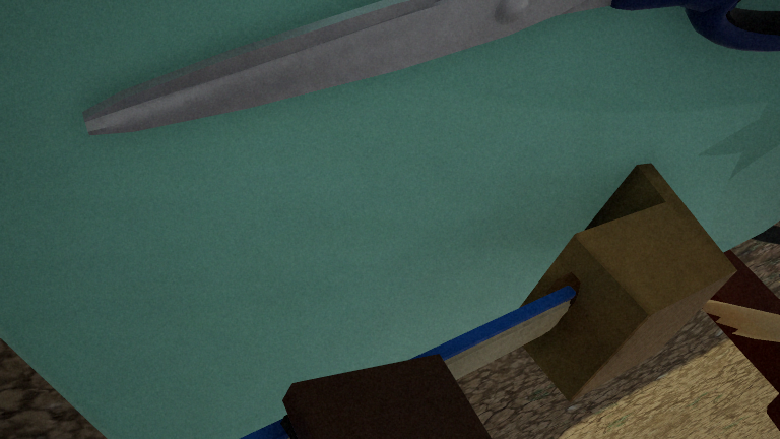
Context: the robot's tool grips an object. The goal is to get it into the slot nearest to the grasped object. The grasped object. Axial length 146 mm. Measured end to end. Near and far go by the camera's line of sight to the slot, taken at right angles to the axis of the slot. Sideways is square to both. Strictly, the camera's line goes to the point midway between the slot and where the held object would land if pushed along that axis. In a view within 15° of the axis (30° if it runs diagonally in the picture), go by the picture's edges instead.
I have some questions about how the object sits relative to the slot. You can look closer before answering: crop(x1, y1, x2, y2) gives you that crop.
crop(430, 190, 640, 400)
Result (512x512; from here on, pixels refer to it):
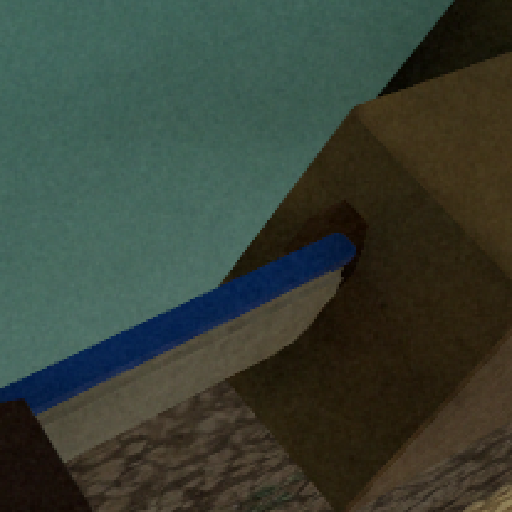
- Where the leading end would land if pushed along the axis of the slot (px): x=325, y=281
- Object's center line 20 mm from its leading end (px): x=174, y=354
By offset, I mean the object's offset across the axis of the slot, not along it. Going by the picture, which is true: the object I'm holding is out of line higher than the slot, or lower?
lower
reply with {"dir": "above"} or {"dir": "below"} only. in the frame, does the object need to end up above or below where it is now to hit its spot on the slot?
{"dir": "above"}
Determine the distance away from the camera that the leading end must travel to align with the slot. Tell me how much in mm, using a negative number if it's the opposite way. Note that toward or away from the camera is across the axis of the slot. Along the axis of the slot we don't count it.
0.2
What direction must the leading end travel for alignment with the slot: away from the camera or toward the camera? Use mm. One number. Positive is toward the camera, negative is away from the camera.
-0.2
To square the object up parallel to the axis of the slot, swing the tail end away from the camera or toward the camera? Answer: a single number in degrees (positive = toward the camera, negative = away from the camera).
-1
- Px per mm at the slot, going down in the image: 11.6
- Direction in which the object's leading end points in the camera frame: [0.72, -0.21, 0.66]
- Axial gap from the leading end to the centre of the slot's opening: 0.8 mm
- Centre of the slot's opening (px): x=315, y=264
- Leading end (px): x=319, y=283
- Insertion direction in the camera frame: [0.74, -0.19, 0.65]
